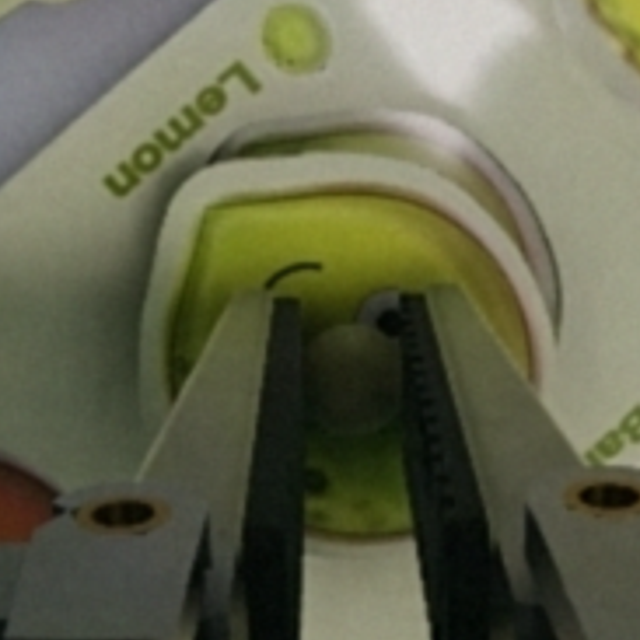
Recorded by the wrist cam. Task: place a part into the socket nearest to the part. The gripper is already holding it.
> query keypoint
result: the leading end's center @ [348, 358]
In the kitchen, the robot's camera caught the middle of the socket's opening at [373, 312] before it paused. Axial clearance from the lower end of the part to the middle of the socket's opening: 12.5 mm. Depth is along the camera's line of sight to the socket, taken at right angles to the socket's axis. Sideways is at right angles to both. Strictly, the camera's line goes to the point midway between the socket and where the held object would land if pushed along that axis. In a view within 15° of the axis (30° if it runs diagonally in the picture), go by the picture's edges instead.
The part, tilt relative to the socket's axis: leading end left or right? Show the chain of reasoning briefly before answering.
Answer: Leading end at [348, 358]
10 mm back along its center line: [350, 383]
If it were straight, that would be at [360, 380]
The difference has a component of 9.9 px left
At about 8.85 px/mm, that's 9.9 / 8.85 = 1.1 mm
Its tail end leans asin(1.1 / 10) = 6° that way, so its leading end points right
=> Right
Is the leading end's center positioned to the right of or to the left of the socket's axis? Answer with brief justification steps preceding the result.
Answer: Leading end at [348, 358], socket at [373, 312]
Gap along the axis ≈ 12.5 mm
Pushed straight in, it lands at [335, 334]
Its miss has a component of 43.3 px left
Scale that way ≈ 7.73 px/mm
Offset = 43.3 / 7.73 = 5.6 mm
=> Left
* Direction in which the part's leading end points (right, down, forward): [-0.08, -0.11, 0.99]
